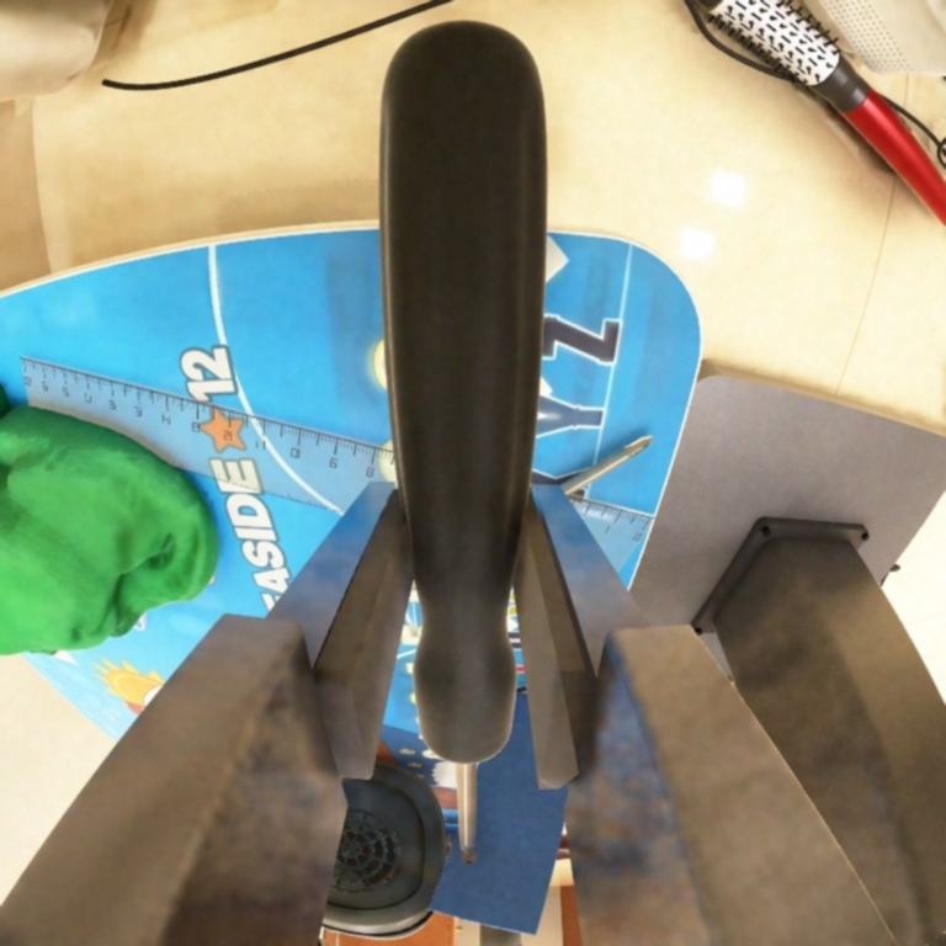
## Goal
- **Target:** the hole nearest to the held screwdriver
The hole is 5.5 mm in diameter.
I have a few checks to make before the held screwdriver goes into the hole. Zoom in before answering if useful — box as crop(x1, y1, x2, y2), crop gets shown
crop(390, 780, 520, 910)
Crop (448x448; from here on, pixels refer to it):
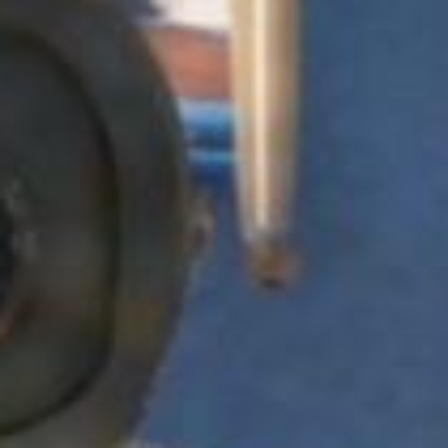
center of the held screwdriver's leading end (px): [267, 246]
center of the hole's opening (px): [271, 263]
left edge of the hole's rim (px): [245, 263]
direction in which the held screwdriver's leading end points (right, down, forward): [0.00, 0.91, 0.41]
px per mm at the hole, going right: 9.6

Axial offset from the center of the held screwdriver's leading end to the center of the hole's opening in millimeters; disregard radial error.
Can't tell exactly when looking along the axis: probably 18 to 39 mm. A side view would help.
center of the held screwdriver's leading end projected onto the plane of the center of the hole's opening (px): [266, 277]
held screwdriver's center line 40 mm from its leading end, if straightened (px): [271, 172]

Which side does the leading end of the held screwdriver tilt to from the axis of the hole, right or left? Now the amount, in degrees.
right, 1°

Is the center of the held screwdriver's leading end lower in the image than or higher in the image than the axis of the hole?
lower

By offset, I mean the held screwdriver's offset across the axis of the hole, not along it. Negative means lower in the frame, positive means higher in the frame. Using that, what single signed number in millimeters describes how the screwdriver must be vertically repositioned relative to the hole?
+1.6 mm

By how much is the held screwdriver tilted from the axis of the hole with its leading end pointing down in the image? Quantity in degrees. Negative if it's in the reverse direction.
12

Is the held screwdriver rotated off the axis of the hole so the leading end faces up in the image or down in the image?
down
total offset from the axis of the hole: 1.7 mm
